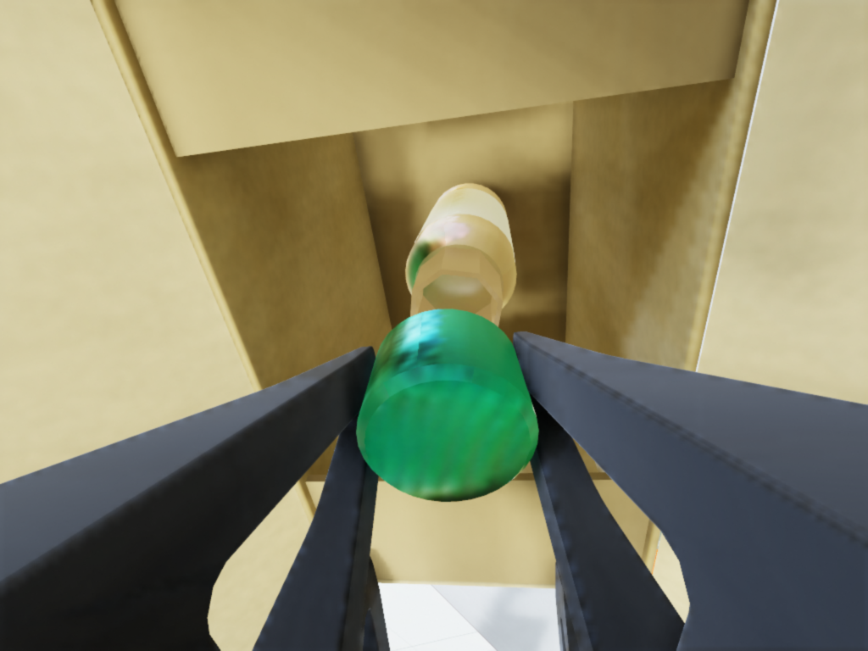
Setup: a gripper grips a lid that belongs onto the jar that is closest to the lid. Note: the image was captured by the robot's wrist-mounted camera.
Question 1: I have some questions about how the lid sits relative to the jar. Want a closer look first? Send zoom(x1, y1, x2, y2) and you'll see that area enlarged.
zoom(310, 230, 570, 490)
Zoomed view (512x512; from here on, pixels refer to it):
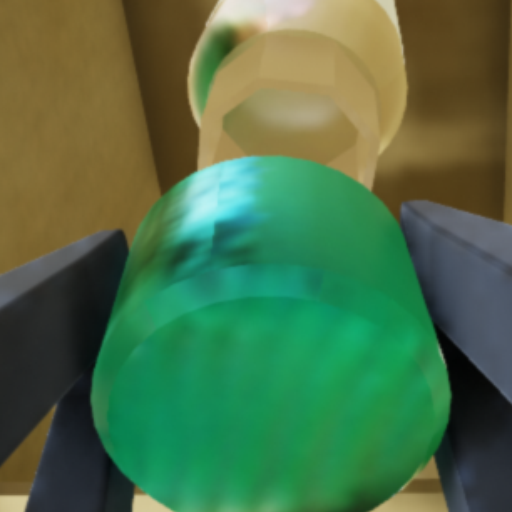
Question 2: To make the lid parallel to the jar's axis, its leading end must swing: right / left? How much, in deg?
Right, 5.2 deg
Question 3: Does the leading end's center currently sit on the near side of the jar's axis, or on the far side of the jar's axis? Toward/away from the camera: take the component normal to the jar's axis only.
Far side
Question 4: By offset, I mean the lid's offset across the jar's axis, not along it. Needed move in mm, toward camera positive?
1.9 mm
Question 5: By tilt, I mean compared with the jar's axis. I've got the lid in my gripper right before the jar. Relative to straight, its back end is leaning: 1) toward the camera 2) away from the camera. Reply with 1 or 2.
1
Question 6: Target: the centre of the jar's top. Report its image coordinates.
(285, 164)
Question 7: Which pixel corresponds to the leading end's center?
(269, 280)
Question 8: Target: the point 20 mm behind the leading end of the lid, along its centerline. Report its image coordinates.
(274, 404)
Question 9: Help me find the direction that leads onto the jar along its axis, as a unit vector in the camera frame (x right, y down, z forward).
[0.10, -0.47, 0.87]
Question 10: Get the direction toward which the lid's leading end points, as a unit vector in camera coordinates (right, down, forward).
[0.01, -0.45, 0.89]
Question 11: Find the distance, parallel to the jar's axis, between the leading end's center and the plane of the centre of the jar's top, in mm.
25.8 mm
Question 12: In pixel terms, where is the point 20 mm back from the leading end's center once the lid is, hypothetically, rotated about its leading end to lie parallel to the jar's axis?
(253, 408)
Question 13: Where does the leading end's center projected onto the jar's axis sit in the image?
(273, 267)
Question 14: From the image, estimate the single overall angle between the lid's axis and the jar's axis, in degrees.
5.6 deg
